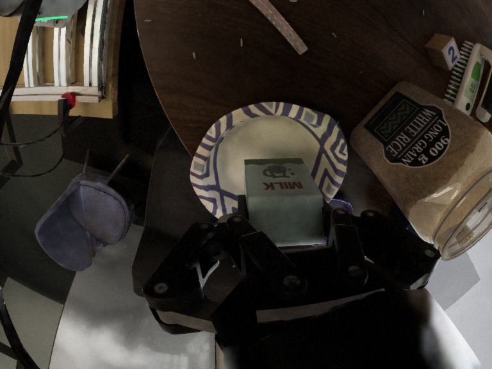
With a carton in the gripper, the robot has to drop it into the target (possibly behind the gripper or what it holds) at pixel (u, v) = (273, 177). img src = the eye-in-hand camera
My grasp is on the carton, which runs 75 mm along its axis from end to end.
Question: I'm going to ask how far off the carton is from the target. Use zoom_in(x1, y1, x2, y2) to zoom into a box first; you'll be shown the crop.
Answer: zoom_in(150, 30, 410, 290)
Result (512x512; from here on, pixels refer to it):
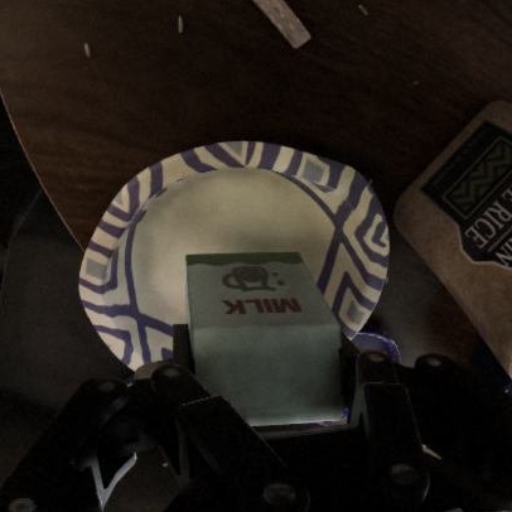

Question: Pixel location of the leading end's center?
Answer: (239, 298)

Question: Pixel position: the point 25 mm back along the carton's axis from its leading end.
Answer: (247, 332)

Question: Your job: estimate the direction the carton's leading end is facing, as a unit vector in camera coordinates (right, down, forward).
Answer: [-0.05, -0.56, 0.82]

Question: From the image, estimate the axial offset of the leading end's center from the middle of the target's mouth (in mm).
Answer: 4.6 mm

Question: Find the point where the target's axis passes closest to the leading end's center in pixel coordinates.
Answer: (243, 296)

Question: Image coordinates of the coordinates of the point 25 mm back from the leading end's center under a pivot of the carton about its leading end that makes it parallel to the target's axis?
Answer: (248, 335)

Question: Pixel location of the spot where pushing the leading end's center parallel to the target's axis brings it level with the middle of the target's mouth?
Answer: (237, 293)

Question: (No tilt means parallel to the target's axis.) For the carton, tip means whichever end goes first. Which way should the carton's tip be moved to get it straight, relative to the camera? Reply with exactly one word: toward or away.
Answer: toward
